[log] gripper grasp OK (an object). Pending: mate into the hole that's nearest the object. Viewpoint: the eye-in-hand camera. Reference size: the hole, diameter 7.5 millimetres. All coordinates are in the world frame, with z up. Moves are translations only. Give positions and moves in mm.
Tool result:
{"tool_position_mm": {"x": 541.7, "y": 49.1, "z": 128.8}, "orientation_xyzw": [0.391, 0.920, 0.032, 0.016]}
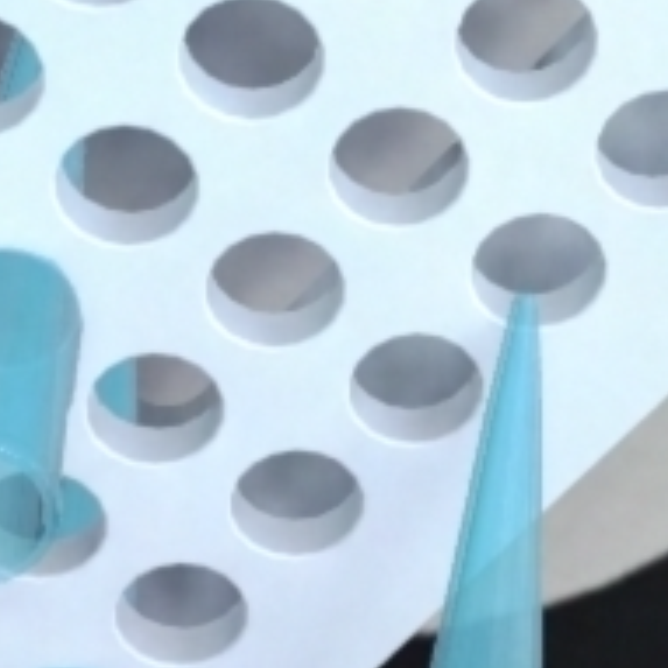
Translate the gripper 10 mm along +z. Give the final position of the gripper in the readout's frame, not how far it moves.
{"x": 541.7, "y": 49.1, "z": 138.8}

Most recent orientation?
[0.391, 0.920, 0.032, 0.016]
